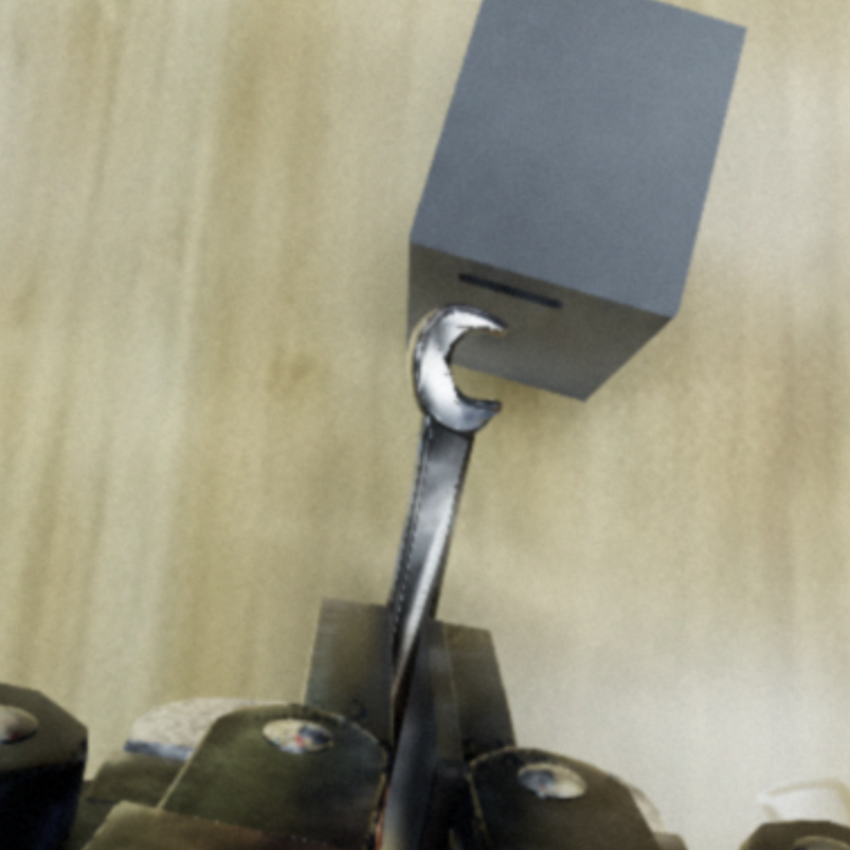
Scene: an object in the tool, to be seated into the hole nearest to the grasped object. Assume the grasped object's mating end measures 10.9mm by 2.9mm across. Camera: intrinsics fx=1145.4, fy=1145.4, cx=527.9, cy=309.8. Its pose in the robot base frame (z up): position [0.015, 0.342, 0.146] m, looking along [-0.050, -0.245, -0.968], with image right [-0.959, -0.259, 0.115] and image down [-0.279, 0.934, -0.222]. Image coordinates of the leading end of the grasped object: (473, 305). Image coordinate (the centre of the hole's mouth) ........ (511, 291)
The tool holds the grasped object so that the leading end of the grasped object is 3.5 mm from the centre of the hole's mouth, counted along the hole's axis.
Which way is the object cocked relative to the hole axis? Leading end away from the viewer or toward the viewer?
Toward
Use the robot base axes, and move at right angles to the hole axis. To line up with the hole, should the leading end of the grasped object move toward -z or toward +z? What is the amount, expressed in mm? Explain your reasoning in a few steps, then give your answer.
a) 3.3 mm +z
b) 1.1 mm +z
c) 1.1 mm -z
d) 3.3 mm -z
Move to the right ≈ 3.4 mm, along [-1.00, 0.00, 0.02]
Move away from the viewer ≈ 3.4 mm, along [-0.02, 0.00, -1.00]
z: 3.4 × 0.02 + 3.4 × -1.0 = -3.3 mm
Answer: d
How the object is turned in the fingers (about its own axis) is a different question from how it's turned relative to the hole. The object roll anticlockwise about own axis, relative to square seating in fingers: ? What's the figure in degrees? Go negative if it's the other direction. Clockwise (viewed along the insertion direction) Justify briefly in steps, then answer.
Across its leading end, its midline runs from (435, 298) to (509, 313)
Square in the fingers, that would run from (434, 297) to (511, 313)
So it's rolled about 12° clockwise
Answer: -12
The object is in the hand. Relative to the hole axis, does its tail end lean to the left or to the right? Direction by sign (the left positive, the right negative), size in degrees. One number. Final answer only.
-4
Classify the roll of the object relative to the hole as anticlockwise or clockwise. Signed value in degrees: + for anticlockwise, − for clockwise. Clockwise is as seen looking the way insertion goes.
-16
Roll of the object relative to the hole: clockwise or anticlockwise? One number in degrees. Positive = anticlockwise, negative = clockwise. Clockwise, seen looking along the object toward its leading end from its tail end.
-16
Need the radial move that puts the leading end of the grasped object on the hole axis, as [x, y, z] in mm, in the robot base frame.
[-3.5, 0.0, -3.3]
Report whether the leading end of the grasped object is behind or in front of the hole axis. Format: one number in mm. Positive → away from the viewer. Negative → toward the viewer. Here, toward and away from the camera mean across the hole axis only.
-3.4
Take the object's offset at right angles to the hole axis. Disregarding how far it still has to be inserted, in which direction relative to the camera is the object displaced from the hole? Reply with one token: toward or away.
toward
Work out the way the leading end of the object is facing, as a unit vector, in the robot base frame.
[0.07, -0.96, 0.25]
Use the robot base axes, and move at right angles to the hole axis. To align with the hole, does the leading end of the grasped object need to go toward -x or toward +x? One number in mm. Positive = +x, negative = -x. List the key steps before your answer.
Move to the right ≈ 3.4 mm, along [-1.00, 0.00, 0.02]
Move away from the viewer ≈ 3.4 mm, along [-0.02, 0.00, -1.00]
x: 3.4 × -1.0 + 3.4 × -0.02 = -3.5 mm
Answer: -3.5
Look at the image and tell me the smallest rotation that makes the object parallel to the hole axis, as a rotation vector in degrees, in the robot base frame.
[15, 0, -4]
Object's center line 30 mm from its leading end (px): (413, 587)
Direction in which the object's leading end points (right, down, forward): [0.21, -0.98, -0.01]
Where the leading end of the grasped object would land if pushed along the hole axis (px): (482, 274)
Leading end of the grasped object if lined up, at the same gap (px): (502, 321)
